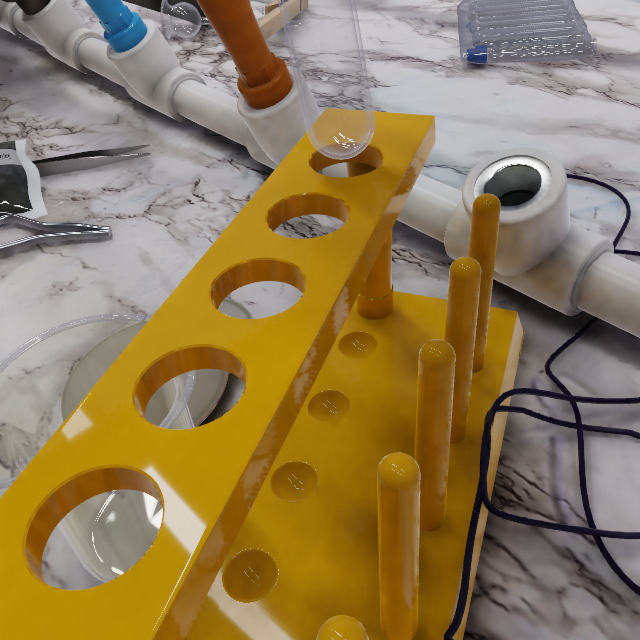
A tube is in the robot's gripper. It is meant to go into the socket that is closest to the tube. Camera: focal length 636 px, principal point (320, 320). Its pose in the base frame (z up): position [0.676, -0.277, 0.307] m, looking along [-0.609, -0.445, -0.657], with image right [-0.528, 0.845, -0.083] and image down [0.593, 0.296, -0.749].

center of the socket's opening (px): (346, 158)
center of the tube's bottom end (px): (347, 157)
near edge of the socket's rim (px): (347, 176)
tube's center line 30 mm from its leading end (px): (325, 48)
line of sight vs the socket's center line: 63 degrees
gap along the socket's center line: 3.4 mm
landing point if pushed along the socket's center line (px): (347, 168)
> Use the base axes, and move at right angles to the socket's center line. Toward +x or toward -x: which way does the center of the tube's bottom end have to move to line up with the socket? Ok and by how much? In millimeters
-x, 4.9 mm
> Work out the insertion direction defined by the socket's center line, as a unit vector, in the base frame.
[0.00, 0.00, -1.00]
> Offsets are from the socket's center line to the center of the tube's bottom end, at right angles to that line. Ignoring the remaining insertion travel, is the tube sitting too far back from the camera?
No.
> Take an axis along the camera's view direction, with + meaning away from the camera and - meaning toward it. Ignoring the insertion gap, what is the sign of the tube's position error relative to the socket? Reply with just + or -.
-
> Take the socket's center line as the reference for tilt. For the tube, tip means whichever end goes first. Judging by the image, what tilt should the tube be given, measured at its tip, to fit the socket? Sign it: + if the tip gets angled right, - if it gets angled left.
-7°
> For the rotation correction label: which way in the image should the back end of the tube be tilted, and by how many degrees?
Right, 7°
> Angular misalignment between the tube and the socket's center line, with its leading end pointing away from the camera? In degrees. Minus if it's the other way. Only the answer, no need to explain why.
-11
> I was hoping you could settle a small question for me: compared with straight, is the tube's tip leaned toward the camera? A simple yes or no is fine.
Yes
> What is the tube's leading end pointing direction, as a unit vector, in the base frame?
[0.09, 0.21, -0.97]
